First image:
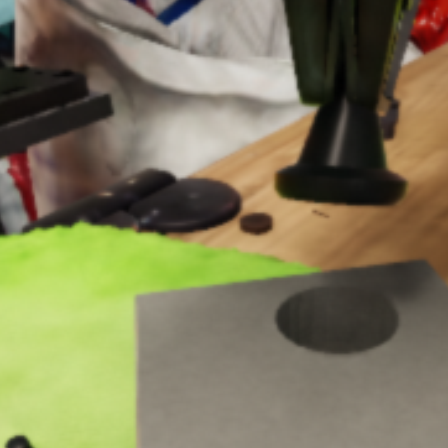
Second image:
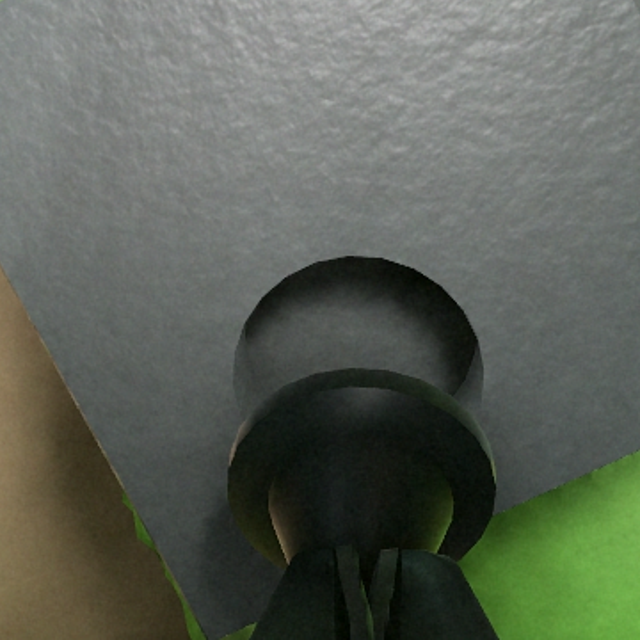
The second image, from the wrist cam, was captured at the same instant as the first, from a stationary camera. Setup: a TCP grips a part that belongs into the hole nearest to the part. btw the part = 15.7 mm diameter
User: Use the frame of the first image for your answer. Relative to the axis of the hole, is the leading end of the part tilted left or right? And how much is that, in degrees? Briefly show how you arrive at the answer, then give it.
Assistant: Leading end at [338, 200]
10 mm back along its center line: [348, 106]
If it were straight, that would be at [343, 109]
The difference has a component of 5.1 px right
At about 9.1 px/mm, that's 5.1 / 9.1 = 0.6 mm
Its tail end leans asin(0.6 / 10) = 3° that way, so its leading end points left
=> Left, 3°
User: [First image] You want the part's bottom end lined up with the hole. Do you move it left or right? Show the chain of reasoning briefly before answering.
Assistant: Leading end at [338, 200], hole at [336, 317]
Gap along the axis ≈ 16.9 mm
Pushed straight in, it lands at [331, 319]
Its miss has a component of 5.0 px left
Scale that way ≈ 7.13 px/mm
Offset = 5.0 / 7.13 = 0.7 mm
=> Right
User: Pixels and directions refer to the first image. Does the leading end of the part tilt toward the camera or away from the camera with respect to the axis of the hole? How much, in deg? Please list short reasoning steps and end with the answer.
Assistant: If it were straight, the part would be seen about 68° from end-on
It's seen about 87° from end-on
Its tail end leans 87 - 68 = 19° away from the camera, so its leading end points toward the camera
=> Toward, 19°
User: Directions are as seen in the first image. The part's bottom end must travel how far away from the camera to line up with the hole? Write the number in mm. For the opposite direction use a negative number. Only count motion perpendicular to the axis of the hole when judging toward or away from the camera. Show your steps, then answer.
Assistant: The first image: leading end at [338, 200], hole at [336, 317]
The second image: leading end at [362, 461], hole at [358, 377]
Let g be the gap along the axis, d the offset away from the first image's camera, and s the offset to the right in the first image
s ≈ -0.7 mm
In the first image it looks 13.8 mm out along the axis: 0.84 g + 0.54 d = 13.8
In the second image it looks 5.0 mm out along the axis: 0.34 g + 0.92 d + 0.21 s = 5.0
Solving: g = 16.8 mm, d = -0.6 mm
=> 0.6
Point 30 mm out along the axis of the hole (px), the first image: [351, 74]
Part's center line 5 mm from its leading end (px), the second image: [360, 520]
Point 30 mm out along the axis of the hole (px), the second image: [346, 570]
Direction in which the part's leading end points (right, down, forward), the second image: [0.04, -0.51, 0.86]
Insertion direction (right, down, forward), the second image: [0.04, -0.20, 0.98]
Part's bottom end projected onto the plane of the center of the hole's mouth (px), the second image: [366, 367]
